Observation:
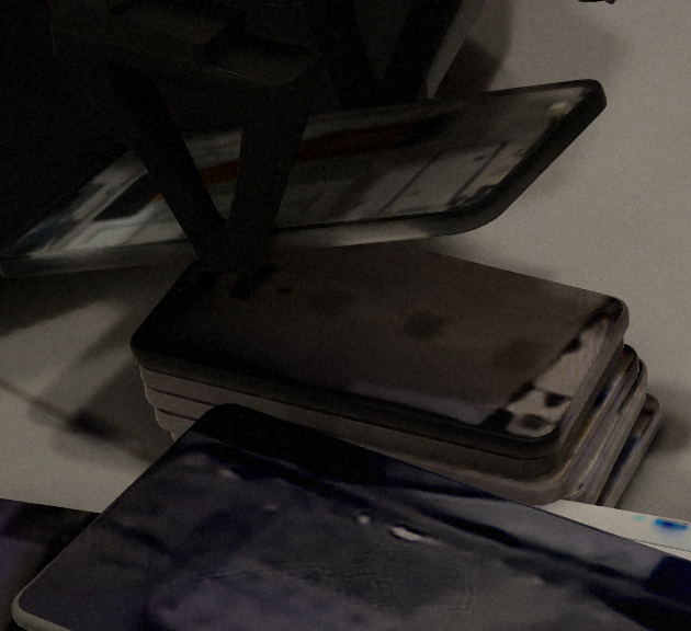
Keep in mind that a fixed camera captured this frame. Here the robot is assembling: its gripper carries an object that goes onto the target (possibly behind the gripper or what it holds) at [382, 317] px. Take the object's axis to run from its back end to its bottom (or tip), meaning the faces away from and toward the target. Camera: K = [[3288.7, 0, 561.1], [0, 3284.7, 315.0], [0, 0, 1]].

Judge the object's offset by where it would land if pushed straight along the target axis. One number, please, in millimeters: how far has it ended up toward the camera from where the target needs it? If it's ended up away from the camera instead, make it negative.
-10.3 mm

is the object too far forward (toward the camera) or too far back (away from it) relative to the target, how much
too far back, 10.3 mm

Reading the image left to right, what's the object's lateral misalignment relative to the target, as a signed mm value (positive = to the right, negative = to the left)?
-18.3 mm

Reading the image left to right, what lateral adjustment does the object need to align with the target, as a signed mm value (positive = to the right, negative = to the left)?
+18.3 mm

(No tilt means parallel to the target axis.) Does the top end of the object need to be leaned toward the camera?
Yes

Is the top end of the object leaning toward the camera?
No

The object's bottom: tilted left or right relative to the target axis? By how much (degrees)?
Right, 14°

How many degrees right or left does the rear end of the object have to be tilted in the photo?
14° right.

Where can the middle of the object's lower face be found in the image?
(298, 190)

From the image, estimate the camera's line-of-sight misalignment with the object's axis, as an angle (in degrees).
71°

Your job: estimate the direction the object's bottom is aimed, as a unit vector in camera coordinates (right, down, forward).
[0.32, 0.87, 0.38]

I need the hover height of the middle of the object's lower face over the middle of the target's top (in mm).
36.4 mm

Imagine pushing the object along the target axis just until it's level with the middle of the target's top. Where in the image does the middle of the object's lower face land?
(312, 305)

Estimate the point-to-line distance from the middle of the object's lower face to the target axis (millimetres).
21.0 mm
